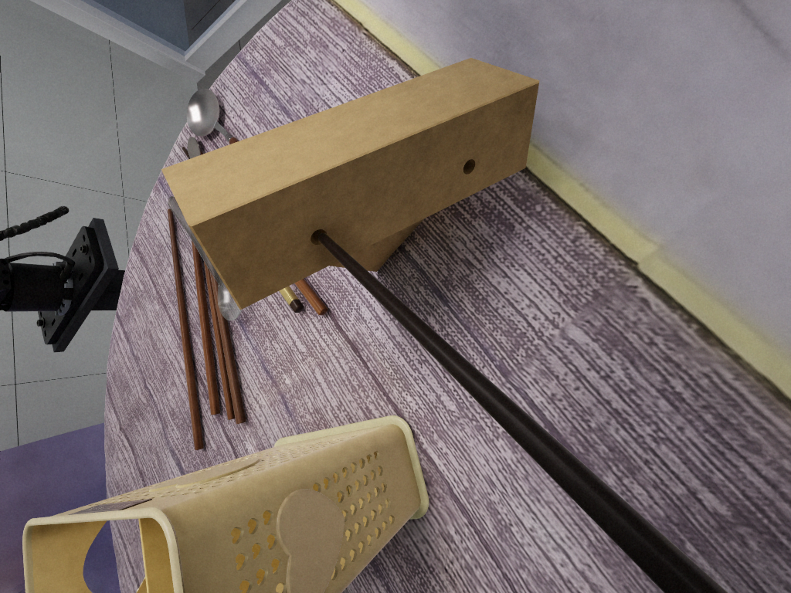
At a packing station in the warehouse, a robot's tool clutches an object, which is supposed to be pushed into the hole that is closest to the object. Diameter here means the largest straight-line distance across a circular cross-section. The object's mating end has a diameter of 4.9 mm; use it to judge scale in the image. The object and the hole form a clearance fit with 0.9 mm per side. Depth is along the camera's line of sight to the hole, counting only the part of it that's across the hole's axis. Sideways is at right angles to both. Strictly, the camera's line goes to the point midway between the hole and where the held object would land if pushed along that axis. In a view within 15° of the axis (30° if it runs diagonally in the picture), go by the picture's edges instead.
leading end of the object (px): [321, 236]
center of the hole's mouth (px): [319, 237]
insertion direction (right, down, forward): [-0.55, -0.58, 0.60]
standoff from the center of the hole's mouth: 1.3 mm
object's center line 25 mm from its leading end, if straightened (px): [354, 273]
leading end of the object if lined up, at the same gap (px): [320, 238]
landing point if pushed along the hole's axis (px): [320, 234]
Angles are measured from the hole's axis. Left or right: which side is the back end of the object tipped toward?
Right
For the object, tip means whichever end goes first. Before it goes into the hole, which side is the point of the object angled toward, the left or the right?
It's angled toward the left.
